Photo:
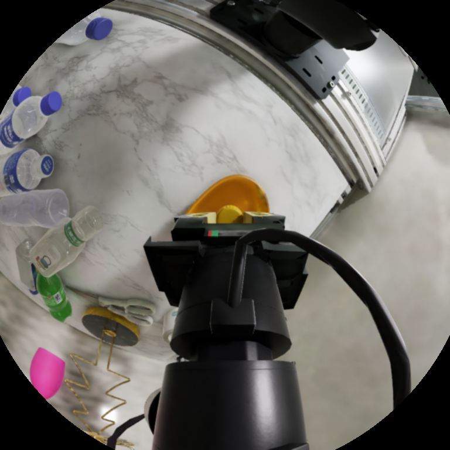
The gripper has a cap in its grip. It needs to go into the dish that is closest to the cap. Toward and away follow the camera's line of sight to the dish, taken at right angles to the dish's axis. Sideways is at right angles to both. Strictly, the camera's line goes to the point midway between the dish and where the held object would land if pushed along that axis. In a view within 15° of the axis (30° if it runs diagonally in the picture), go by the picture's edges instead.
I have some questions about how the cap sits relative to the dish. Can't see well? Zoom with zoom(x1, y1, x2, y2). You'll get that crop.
zoom(130, 120, 310, 300)
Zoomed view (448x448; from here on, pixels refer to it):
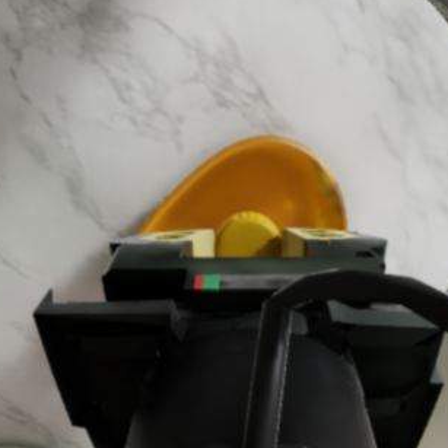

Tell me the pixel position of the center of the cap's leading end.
(247, 244)

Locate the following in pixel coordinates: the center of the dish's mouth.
(247, 255)

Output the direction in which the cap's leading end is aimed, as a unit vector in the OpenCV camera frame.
[0.02, -0.31, 0.95]

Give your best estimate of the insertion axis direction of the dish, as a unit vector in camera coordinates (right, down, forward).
[-0.16, -0.44, 0.88]

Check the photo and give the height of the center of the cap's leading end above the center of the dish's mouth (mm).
6.0 mm

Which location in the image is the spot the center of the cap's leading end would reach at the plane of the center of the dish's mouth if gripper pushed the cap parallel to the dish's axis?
(245, 239)

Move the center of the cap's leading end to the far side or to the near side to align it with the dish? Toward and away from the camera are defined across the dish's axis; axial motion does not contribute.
Far side

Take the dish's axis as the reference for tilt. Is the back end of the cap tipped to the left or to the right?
left

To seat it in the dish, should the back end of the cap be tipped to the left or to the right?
right

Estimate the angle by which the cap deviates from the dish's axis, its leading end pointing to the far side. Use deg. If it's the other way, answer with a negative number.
12

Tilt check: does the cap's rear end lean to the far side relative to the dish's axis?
No

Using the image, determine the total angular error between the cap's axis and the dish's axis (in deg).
13 deg
